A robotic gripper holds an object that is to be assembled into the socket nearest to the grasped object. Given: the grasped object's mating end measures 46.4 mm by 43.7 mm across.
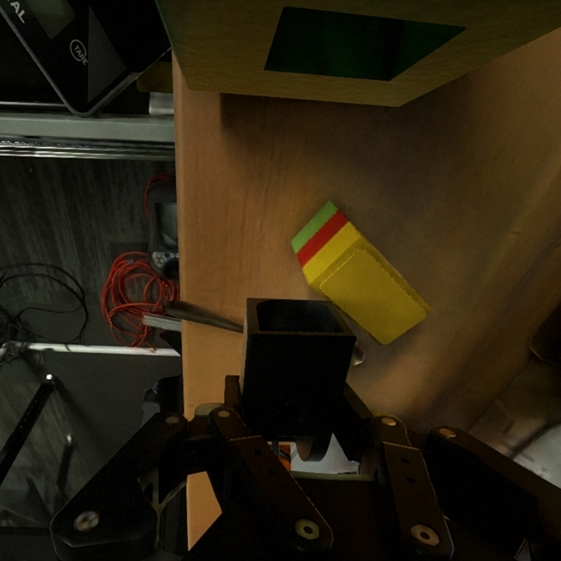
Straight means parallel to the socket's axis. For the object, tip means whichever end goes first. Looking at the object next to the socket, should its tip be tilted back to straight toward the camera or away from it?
Its tip should be tilted back away from the camera.
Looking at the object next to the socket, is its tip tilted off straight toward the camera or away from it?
Its tip is tilted off toward the camera.
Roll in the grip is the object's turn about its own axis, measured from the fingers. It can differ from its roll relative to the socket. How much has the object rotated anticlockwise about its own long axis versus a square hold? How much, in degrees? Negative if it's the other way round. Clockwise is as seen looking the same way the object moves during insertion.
2
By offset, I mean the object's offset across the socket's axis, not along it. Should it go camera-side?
Yes.
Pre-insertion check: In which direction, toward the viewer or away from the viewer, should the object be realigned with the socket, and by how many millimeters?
Toward the viewer, 14.3 mm
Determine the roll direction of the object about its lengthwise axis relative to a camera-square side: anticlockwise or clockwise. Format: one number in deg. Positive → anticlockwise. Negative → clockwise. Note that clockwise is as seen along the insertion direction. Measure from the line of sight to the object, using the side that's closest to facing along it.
-11
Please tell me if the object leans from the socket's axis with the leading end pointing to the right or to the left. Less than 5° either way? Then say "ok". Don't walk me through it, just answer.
ok
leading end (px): (295, 315)
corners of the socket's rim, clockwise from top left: (283, 6), (476, 22), (389, 81), (263, 71)
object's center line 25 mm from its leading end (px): (287, 364)
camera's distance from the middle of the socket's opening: 14.1 cm
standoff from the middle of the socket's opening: 83.6 mm
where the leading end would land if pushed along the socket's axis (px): (342, 68)
